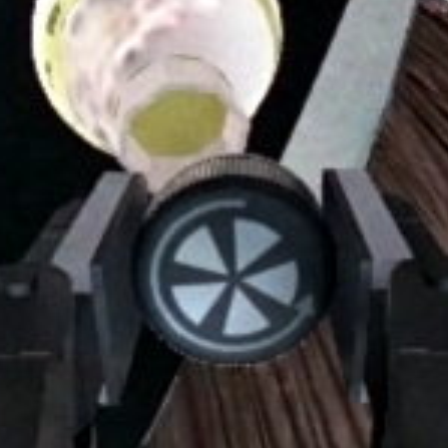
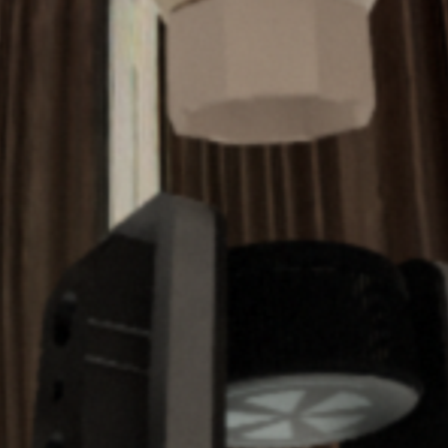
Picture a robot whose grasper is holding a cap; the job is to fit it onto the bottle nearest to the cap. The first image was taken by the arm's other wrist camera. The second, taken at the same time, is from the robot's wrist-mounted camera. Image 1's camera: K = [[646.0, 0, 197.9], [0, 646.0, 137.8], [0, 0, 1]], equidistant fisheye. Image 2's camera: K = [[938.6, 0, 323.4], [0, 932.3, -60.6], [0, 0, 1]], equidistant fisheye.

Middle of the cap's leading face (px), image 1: (234, 243)
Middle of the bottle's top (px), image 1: (183, 142)
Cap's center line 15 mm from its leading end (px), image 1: (234, 276)
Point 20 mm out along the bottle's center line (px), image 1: (199, 202)
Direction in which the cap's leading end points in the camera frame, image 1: [0.06, -0.18, 0.98]
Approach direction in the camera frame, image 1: [-0.15, -0.49, 0.86]
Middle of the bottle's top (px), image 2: (271, 121)
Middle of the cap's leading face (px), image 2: (279, 298)
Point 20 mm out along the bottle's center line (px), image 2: (281, 286)
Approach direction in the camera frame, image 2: [-0.07, -0.91, 0.42]
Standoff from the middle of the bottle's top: 21 mm
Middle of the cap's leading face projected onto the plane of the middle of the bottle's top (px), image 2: (269, 139)
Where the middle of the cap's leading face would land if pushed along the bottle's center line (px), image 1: (213, 177)

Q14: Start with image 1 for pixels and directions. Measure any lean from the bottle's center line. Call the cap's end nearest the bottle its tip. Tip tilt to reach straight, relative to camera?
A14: 21° toward the camera.

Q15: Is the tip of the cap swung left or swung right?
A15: It's swung right.

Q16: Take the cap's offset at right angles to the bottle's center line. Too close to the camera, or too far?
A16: Too far.

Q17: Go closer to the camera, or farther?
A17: Closer.

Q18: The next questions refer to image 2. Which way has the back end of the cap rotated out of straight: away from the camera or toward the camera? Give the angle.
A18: Toward the camera, 22°

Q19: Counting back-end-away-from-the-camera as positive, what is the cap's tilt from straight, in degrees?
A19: -22 degrees
